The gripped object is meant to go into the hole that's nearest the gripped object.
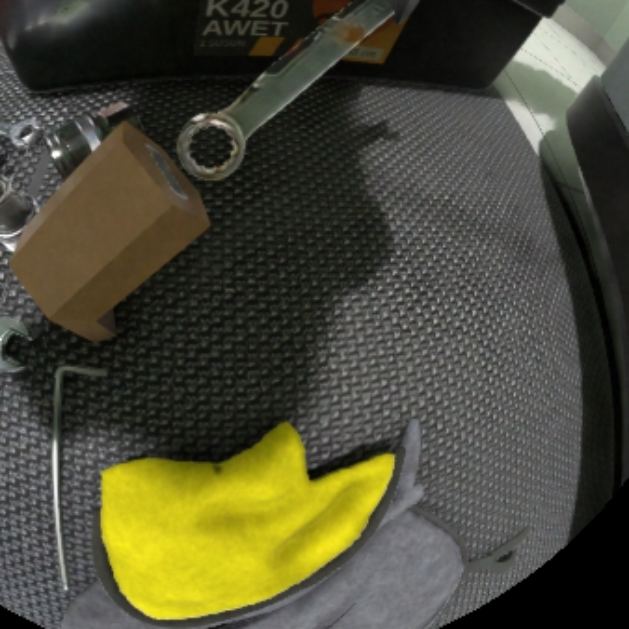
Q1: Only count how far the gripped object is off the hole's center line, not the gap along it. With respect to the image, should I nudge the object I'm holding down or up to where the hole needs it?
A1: up
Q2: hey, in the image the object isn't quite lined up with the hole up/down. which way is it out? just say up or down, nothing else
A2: down
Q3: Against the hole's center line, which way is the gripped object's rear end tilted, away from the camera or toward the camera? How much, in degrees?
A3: away, 8°
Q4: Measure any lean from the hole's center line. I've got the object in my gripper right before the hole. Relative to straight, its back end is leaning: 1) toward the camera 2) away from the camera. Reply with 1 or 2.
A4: 2
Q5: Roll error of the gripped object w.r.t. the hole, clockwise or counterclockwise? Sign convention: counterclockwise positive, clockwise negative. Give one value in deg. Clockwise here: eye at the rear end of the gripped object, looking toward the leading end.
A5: 29
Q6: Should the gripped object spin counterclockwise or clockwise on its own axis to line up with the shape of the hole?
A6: clockwise
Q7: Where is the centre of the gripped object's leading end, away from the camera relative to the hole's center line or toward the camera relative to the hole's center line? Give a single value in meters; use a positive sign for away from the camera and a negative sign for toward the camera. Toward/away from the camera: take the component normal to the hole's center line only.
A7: -0.001
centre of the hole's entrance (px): (166, 170)
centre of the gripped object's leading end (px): (185, 168)
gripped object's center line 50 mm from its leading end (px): (333, 45)
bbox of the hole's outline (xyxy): [148, 146, 185, 197]
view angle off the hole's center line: 77°
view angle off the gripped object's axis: 88°
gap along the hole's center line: 0.004 m
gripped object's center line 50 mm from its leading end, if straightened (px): (342, 37)
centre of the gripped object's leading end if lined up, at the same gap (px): (178, 159)
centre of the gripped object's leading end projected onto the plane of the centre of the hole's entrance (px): (172, 180)
